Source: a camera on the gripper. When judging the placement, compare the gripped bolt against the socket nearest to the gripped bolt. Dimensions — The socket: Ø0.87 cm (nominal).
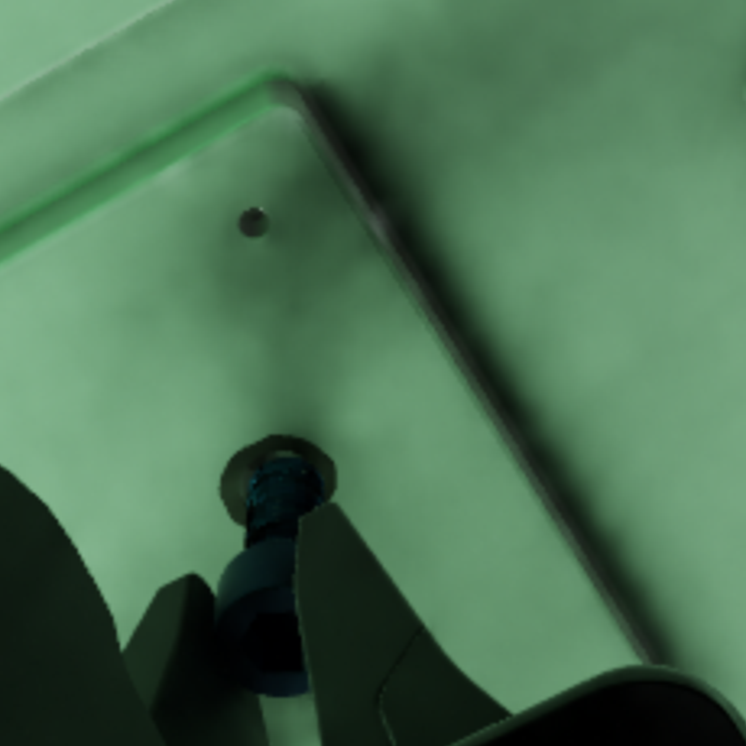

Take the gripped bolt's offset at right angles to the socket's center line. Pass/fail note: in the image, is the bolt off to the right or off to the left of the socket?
Off to the right
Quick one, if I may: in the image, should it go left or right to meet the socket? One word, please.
left
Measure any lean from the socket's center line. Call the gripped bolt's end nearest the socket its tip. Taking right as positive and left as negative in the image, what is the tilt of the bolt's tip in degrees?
6°
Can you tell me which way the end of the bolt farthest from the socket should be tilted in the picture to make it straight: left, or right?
Right
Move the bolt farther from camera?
Yes
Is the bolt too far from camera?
No
